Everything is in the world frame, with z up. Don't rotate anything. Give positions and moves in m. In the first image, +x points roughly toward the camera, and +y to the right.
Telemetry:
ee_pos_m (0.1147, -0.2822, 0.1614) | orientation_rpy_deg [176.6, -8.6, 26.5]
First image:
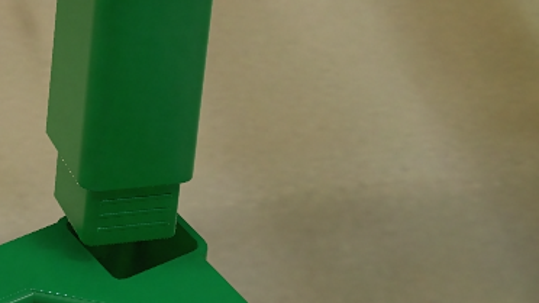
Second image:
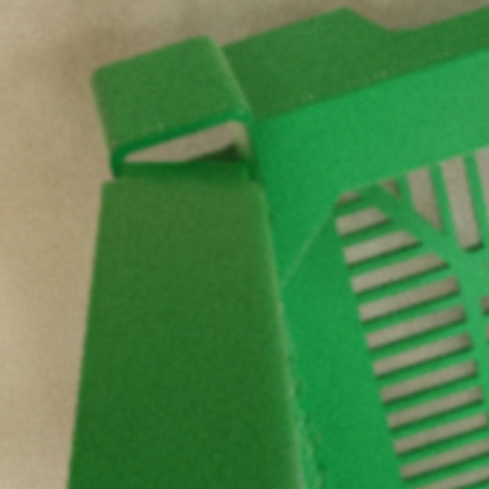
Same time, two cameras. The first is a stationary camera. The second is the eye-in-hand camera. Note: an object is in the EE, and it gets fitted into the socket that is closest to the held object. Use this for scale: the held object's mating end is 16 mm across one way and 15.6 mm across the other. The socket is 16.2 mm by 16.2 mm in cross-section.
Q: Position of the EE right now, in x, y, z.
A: (0.1147, -0.2822, 0.1614)
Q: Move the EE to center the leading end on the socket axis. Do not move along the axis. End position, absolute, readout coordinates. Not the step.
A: (0.1156, -0.2793, 0.1614)
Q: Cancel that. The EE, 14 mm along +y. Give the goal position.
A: (0.1147, -0.2682, 0.1614)
